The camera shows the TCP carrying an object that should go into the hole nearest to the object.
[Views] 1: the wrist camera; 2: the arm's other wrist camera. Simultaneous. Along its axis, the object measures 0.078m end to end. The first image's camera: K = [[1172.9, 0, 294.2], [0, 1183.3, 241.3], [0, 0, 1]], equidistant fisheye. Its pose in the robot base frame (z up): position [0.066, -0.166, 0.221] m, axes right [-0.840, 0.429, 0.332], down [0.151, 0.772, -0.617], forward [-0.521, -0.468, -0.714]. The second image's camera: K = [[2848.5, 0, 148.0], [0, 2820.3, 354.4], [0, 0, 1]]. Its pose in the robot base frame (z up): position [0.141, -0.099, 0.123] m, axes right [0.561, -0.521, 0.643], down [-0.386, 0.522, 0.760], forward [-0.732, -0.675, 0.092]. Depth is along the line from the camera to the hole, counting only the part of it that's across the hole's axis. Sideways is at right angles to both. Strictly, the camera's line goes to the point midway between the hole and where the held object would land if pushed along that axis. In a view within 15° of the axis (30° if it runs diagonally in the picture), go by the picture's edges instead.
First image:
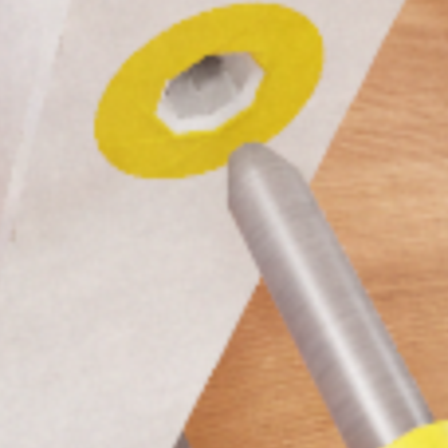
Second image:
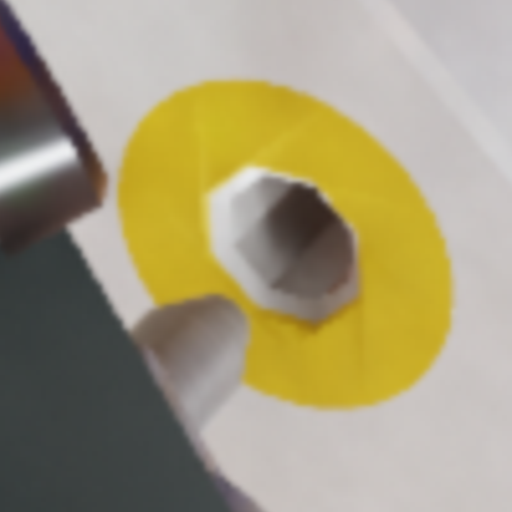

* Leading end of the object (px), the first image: (245, 154)
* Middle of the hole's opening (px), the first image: (211, 95)
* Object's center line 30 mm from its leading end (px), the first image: (377, 406)
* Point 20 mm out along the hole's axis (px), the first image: (293, 245)
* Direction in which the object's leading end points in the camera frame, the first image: [-0.40, -0.77, 0.50]
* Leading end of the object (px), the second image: (223, 318)
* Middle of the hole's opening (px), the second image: (282, 248)
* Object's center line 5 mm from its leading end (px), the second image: (187, 357)
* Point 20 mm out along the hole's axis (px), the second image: (127, 404)
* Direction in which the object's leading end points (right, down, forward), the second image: [0.49, -0.52, 0.70]
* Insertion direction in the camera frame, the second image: [0.52, -0.52, 0.68]
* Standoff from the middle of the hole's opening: 8.7 mm
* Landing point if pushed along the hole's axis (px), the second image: (288, 253)
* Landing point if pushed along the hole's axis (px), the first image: (211, 92)
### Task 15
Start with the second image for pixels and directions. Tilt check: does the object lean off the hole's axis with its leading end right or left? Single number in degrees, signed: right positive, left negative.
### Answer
-1
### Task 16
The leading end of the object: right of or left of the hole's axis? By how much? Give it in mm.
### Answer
Right, 0.5 mm
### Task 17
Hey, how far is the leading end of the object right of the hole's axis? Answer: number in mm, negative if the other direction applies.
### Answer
0.5
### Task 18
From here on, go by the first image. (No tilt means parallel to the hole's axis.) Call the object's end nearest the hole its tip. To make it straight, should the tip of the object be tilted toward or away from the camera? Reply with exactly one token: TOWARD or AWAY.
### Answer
TOWARD
